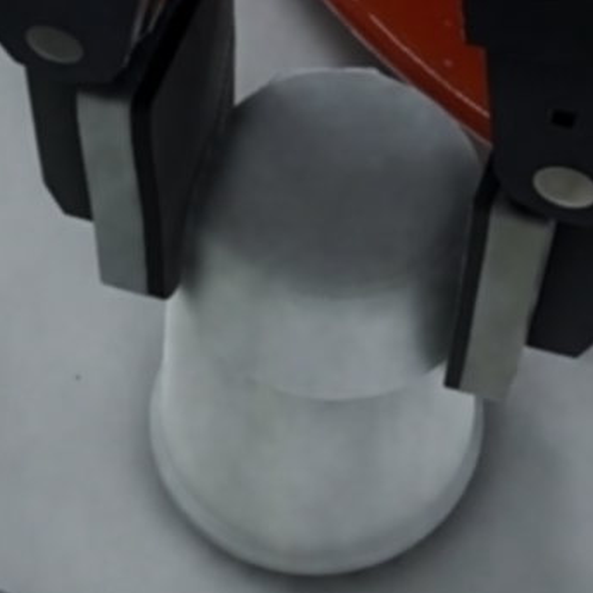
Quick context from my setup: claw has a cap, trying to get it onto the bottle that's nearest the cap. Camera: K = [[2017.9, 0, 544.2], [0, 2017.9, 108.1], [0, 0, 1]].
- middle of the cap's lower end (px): (335, 257)
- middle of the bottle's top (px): (332, 161)
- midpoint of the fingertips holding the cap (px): (329, 274)
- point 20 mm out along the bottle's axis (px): (338, 56)
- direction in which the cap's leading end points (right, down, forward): [-0.12, 0.56, 0.82]
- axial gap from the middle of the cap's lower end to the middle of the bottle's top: 4 mm
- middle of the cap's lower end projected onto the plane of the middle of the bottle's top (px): (334, 278)

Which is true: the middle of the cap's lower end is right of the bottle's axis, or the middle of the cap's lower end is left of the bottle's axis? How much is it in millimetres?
right, 1 mm

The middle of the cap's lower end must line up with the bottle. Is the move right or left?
left

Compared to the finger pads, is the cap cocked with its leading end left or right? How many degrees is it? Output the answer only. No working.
left, 0.1 degrees

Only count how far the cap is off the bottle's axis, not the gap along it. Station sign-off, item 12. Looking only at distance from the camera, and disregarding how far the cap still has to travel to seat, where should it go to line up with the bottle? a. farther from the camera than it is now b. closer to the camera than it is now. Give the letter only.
a

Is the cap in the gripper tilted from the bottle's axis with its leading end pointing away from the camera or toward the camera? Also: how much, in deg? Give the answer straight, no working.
toward, 0.4 degrees
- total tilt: 0.4 degrees
